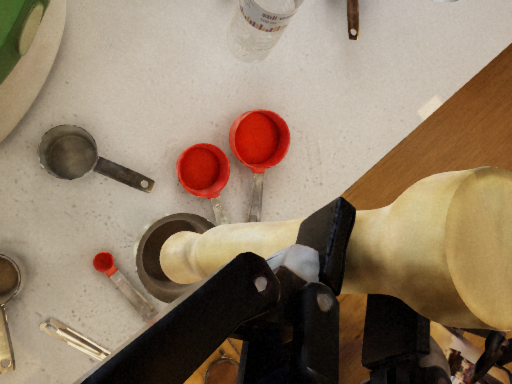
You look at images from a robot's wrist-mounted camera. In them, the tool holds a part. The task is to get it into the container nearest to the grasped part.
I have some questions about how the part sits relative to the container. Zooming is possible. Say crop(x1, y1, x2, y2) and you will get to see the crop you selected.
crop(100, 170, 280, 350)
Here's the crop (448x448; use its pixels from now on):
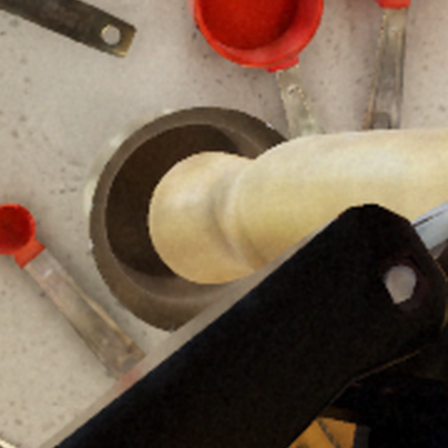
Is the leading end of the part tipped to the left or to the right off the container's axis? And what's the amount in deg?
9 deg left
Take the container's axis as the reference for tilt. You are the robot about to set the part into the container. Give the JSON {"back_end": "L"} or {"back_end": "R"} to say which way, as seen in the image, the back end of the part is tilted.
{"back_end": "R"}
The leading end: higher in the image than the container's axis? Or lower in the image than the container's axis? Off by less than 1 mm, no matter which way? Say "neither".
Higher
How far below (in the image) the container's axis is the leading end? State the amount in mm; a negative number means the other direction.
-3.1
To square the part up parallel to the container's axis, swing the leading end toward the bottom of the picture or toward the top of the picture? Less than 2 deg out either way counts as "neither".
Up
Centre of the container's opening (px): (207, 220)
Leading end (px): (212, 217)
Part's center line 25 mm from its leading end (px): (233, 216)
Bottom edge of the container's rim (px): (205, 334)
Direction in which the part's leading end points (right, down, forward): [-0.41, 0.14, 0.90]
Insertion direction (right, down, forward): [-0.27, 0.07, 0.96]
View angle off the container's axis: 8 deg
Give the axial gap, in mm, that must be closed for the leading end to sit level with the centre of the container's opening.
Hard to tell when looking along the axis: roughly 9 to 49 mm. A side view would settle it.
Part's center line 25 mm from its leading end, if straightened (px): (221, 223)
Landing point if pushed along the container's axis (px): (204, 212)
